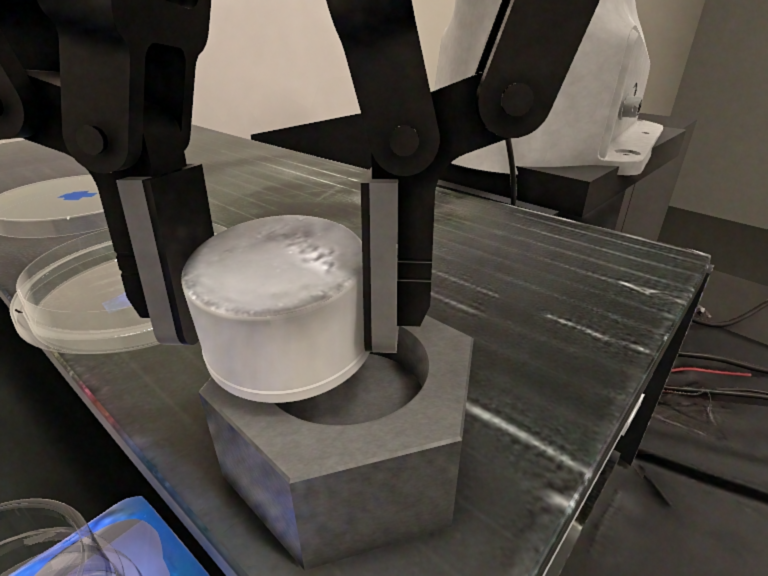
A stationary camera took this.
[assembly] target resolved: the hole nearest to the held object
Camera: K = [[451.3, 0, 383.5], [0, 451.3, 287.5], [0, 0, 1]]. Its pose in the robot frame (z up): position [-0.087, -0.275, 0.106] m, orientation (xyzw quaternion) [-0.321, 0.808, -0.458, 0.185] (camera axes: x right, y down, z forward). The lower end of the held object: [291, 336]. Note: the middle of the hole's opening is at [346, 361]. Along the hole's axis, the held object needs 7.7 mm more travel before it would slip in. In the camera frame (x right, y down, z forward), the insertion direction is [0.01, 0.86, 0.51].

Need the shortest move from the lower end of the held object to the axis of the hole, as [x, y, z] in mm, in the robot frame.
[-9.8, -8.7, 0.0]

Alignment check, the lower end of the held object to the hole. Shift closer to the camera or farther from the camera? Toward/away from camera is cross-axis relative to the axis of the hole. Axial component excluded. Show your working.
Bottom at [291, 336], hole at [346, 361]
Gap along the axis ≈ 7.7 mm
Pushed straight in, it lands at [295, 360]
Its miss has a component of 7.2 px farther from the camera
Scale that way ≈ 2.53 px/mm
Offset = 7.2 / 2.53 = 2.8 mm
So: closer

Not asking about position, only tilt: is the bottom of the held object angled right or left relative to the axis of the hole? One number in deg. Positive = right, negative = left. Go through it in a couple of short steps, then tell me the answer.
Bottom at [291, 336]
20 mm back along its center line: [279, 269]
If it were straight, that would be at [281, 264]
The difference has a component of 2.6 px left
At about 4.63 px/mm, that's 2.6 / 4.63 = 0.6 mm
Its rear end leans asin(0.6 / 20) = 2° that way, so its bottom points right
So: 2

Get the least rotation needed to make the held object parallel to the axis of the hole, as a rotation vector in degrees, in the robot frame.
[5, 4, 0]

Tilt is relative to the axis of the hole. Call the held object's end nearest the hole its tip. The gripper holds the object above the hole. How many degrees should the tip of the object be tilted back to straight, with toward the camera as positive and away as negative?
+7°
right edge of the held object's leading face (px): [373, 325]
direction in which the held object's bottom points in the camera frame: [0.01, 0.79, 0.61]
